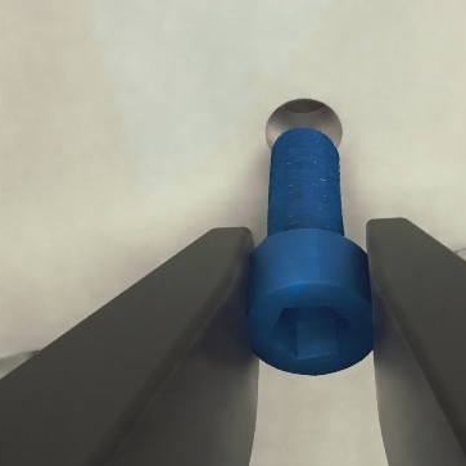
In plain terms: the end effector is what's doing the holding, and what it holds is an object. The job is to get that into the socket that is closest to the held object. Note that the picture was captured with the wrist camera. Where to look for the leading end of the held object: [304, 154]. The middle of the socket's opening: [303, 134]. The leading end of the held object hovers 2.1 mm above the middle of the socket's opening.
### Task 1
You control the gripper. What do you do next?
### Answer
Tilt the object's back end 5° nearer to the camera, pivoting on its leading end. Move the object 2 mm nearer to the camera. Then slide it straight in.
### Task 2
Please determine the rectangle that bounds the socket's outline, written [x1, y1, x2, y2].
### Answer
[266, 100, 341, 166]
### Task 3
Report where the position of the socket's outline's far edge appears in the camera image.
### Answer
[304, 166]
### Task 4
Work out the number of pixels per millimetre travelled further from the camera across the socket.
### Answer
7.3
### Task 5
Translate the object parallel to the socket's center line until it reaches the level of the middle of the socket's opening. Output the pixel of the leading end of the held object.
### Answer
[304, 145]
